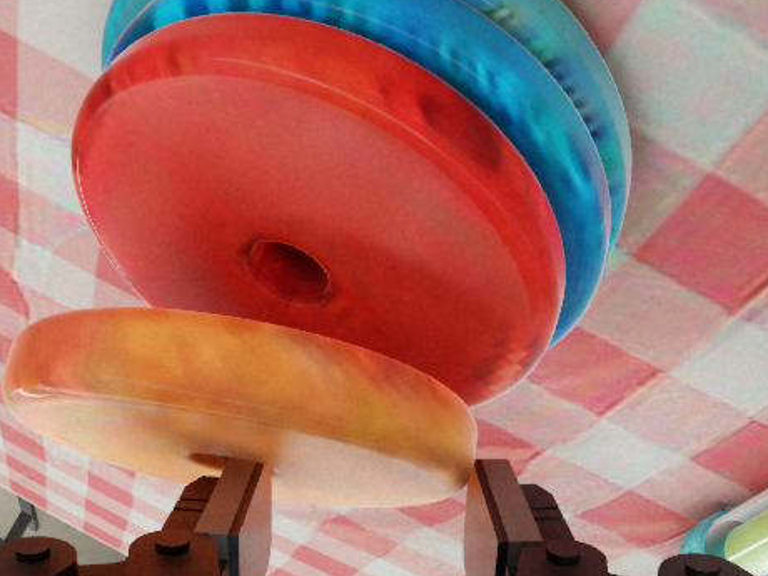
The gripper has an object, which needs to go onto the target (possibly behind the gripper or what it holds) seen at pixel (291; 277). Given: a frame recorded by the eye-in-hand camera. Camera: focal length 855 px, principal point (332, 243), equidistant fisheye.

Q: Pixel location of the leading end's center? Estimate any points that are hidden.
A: (244, 389)
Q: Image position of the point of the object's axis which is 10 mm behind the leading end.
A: (234, 440)
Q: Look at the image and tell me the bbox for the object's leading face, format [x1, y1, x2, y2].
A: [23, 301, 471, 445]
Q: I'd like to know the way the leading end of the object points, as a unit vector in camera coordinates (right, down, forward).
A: [0.14, -0.89, 0.42]
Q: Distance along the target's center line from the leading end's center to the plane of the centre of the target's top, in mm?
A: 18 mm
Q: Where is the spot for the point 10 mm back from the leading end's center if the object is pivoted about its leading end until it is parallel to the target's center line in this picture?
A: (221, 432)
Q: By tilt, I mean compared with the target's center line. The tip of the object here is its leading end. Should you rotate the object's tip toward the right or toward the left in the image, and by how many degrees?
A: Toward the right, 16°
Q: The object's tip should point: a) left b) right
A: b
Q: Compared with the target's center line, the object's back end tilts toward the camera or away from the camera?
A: Away
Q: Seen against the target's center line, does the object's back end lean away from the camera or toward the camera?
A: Away
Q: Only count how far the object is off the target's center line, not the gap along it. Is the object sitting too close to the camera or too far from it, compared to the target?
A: Too far
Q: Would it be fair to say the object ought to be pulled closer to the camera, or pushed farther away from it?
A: pulled
